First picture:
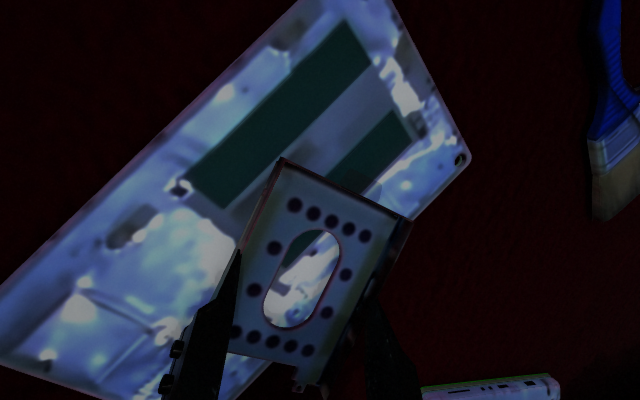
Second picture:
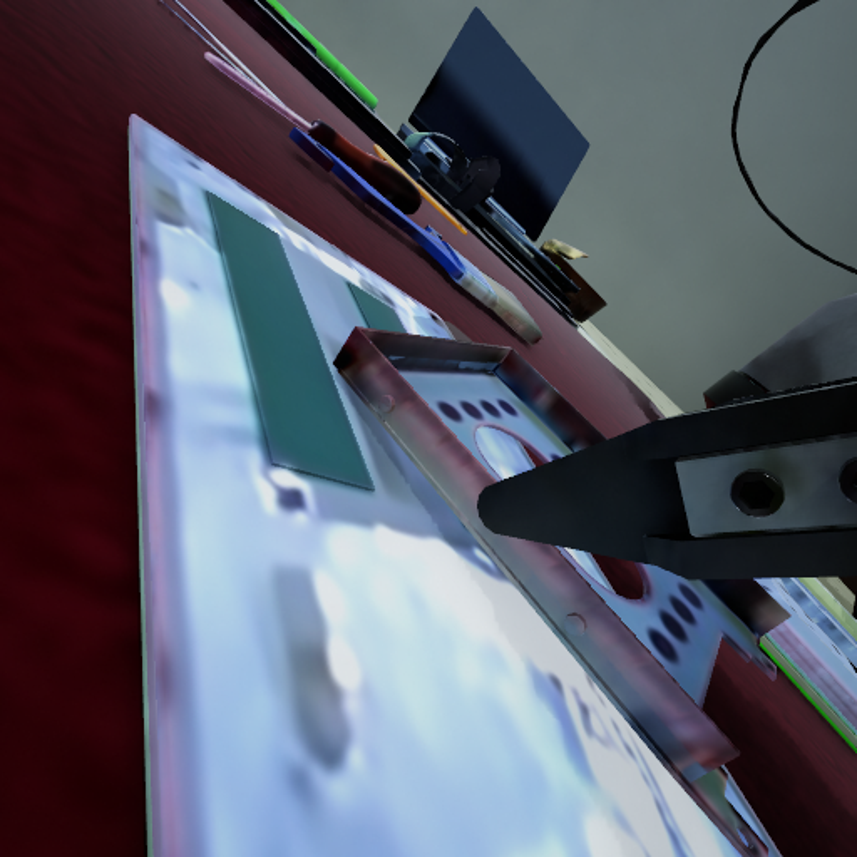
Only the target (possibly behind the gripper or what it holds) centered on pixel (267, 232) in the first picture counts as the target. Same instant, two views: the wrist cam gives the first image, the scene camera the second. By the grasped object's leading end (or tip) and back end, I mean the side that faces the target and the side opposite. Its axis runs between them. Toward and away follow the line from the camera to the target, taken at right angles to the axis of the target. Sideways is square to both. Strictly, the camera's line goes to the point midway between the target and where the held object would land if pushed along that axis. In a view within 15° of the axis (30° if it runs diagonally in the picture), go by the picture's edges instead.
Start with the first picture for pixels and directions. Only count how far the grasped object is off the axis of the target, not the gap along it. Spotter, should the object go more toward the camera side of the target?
Yes

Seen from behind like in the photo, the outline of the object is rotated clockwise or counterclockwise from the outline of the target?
counterclockwise

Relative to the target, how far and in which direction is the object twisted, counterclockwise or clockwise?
It's twisted 20° counterclockwise.

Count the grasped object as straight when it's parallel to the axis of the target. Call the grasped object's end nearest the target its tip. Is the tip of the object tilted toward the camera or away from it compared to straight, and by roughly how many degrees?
Away from the camera, 9°

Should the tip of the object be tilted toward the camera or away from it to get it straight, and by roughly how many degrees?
Toward the camera, 9°
